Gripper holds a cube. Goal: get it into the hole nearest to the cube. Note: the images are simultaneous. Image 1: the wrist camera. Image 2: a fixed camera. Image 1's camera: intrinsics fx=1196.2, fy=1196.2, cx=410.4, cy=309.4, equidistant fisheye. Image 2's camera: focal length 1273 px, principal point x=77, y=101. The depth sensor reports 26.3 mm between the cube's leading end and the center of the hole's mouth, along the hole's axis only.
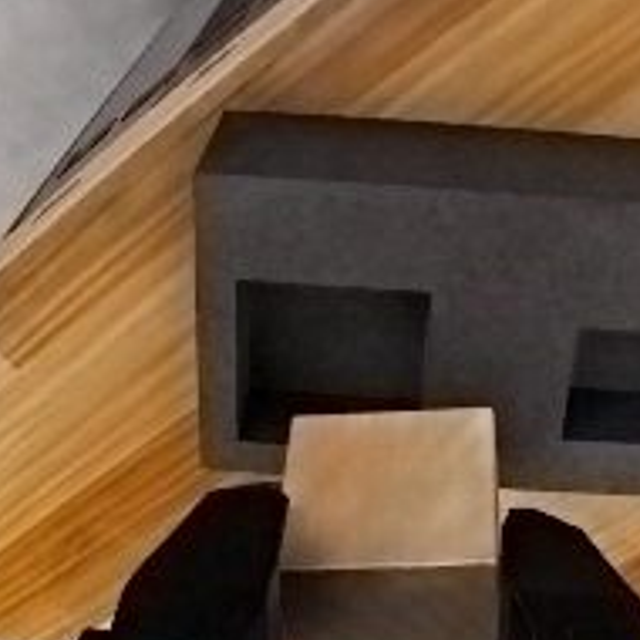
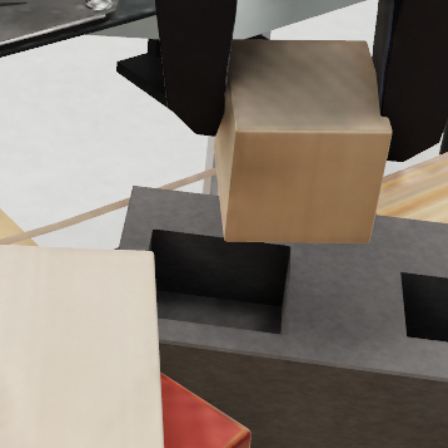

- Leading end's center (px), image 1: x=401, y=479
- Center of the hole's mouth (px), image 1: x=330, y=370
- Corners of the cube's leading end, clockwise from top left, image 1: x=292, y=413, x=492, y=404, x=501, y=538, x=320, y=545
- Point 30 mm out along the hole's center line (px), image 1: x=316, y=474
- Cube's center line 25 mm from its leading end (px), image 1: x=394, y=608
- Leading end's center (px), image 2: x=288, y=194
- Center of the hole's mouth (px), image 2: x=216, y=279
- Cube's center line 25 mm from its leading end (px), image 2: x=301, y=101
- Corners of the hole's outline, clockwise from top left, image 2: x=152, y=228, x=290, y=246, x=288, y=335, x=135, y=315
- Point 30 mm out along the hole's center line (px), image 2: x=229, y=165
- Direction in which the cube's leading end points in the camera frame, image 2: [0.00, 0.78, 0.63]
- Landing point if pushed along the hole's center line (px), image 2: x=274, y=293
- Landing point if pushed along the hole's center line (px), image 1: x=404, y=388

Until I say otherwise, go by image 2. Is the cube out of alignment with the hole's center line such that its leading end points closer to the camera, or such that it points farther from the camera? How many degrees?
Farther, 10 deg

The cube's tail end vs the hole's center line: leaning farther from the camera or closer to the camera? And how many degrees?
Closer, 10 deg

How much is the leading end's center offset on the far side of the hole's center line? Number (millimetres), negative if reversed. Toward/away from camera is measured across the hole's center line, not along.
-2.3

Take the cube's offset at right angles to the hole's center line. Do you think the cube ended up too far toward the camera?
Yes

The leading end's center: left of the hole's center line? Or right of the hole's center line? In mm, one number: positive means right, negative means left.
13.0

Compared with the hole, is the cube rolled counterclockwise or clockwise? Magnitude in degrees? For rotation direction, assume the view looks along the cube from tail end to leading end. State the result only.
Counterclockwise, 9 deg

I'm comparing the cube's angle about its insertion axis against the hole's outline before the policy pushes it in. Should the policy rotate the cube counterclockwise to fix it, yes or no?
No.

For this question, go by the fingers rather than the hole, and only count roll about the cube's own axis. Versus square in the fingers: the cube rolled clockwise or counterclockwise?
Counterclockwise
